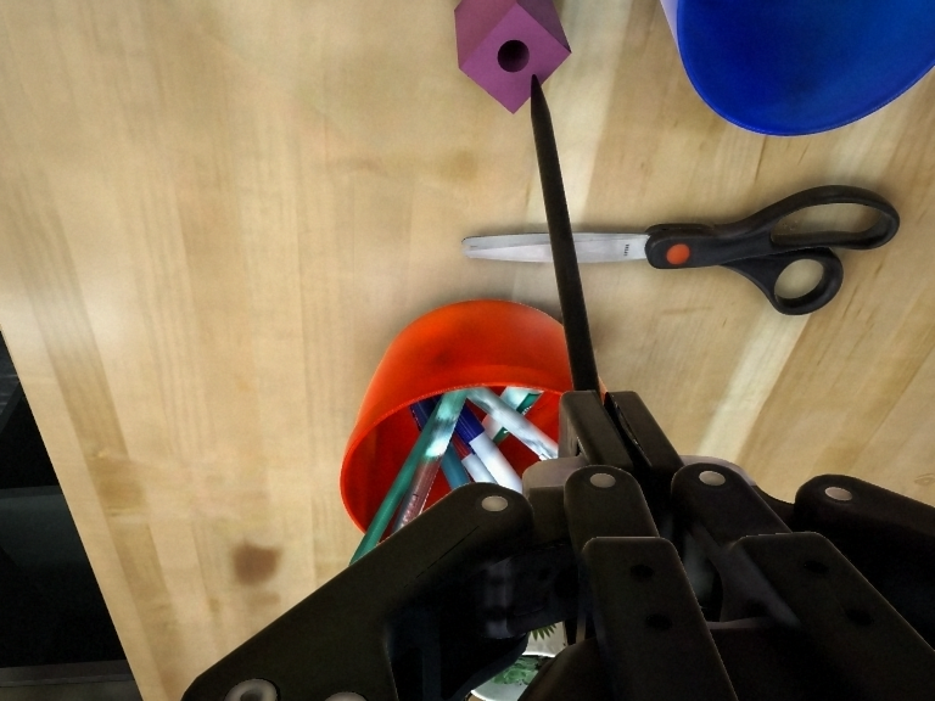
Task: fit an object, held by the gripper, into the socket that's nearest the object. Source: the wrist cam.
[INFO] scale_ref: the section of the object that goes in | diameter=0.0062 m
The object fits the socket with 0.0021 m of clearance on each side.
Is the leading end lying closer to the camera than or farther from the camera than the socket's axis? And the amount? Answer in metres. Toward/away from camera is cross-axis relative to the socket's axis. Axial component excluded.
Farther, 0.0081 m

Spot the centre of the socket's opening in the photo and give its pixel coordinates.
x=513, y=56

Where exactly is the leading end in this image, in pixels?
x=533, y=76

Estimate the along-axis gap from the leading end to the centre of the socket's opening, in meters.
0.0005 m

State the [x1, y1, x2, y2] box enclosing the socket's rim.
[497, 39, 529, 72]

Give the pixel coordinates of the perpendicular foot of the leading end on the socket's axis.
x=513, y=56

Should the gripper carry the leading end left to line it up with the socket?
Yes

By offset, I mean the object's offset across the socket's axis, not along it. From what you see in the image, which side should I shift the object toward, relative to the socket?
The left

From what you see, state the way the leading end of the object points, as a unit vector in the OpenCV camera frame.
[-0.05, -0.80, 0.60]

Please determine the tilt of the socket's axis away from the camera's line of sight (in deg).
21°

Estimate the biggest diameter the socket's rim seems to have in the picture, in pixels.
33 px

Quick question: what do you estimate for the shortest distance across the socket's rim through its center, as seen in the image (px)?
31 px

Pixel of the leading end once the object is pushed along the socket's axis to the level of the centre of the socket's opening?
x=533, y=75

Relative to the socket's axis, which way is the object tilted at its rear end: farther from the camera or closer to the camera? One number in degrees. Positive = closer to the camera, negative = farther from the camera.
-11

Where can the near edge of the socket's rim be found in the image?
x=509, y=40
